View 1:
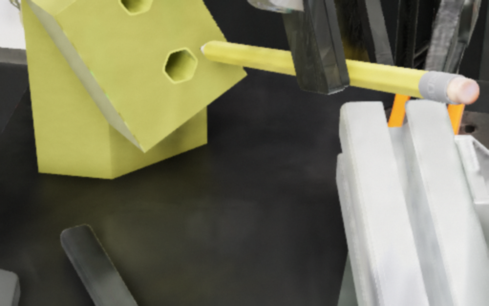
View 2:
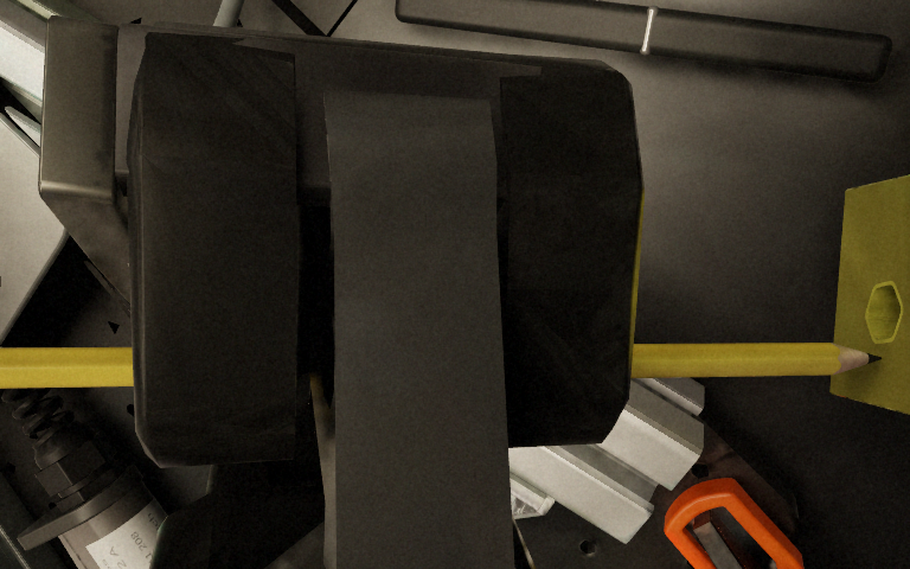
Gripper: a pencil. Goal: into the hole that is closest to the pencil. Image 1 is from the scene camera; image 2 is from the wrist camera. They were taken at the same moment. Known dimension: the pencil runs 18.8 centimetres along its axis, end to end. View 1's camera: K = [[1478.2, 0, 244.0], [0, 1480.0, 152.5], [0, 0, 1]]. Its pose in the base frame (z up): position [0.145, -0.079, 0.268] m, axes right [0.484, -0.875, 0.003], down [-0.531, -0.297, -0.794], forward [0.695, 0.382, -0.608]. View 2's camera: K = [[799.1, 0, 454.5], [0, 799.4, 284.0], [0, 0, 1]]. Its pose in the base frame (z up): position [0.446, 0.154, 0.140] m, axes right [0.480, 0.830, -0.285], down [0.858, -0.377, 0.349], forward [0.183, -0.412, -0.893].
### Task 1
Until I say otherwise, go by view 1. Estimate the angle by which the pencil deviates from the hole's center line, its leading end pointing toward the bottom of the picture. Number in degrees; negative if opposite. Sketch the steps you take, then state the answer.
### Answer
Leading end at [200, 48]
50 mm back along its center line: [253, 57]
If it were straight, that would be at [258, 84]
The difference has a component of 26.9 px toward the top of the picture
At about 2.87 px/mm, that's 26.9 / 2.87 = 9.4 mm
Its tail end leans asin(9.4 / 50) = 11° that way, so its leading end points toward the bottom of the picture
Answer: +11
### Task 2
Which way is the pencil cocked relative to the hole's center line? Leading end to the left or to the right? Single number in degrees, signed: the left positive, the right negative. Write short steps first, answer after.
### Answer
Leading end at [200, 48]
50 mm back along its center line: [253, 57]
If it were straight, that would be at [258, 84]
The difference has a component of 4.0 px to the left
At about 2.72 px/mm, that's 4.0 / 2.72 = 1.5 mm
Its tail end leans asin(1.5 / 50) = 2° that way, so its leading end points to the right
Answer: -2
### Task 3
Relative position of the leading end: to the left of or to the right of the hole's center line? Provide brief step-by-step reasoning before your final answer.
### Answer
Leading end at [200, 48], hole at [180, 65]
Gap along the axis ≈ 0.3 mm
Pushed straight in, it lands at [200, 48]
Its miss has a component of 20.1 px to the right
Scale that way ≈ 2.55 px/mm
Offset = 20.1 / 2.55 = 7.9 mm
Answer: right
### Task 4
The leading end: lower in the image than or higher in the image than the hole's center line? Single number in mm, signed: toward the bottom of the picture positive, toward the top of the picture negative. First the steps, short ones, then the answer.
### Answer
Leading end at [200, 48], hole at [180, 65]
Gap along the axis ≈ 0.3 mm
Pushed straight in, it lands at [200, 48]
Its miss has a component of 14.8 px toward the top of the picture
Scale that way ≈ 2.65 px/mm
Offset = 14.8 / 2.65 = 5.6 mm
Answer: -5.6
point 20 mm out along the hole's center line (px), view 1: [201, 79]
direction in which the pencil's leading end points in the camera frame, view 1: [-0.38, -0.12, 0.92]
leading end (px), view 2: [880, 358]
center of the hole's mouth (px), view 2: [883, 312]
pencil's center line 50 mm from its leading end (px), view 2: [661, 360]
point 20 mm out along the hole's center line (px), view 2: [790, 305]
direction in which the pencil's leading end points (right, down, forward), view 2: [0.98, 0.01, 0.21]
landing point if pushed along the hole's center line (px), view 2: [882, 358]
